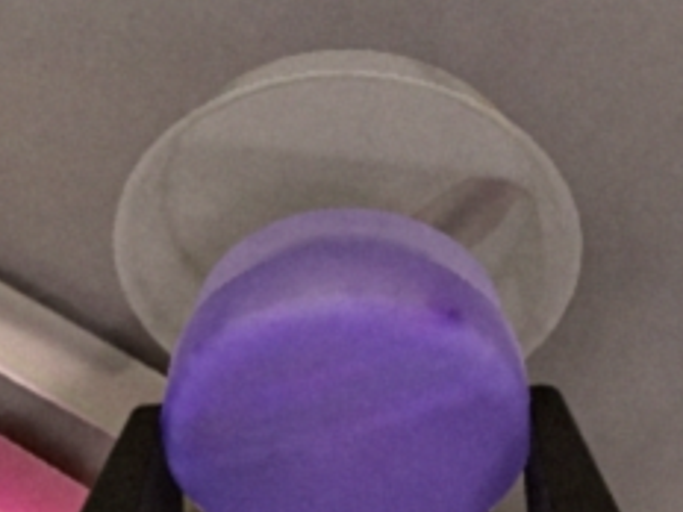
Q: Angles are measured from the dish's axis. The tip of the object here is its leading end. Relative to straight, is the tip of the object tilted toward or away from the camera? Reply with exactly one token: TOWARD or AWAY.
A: AWAY
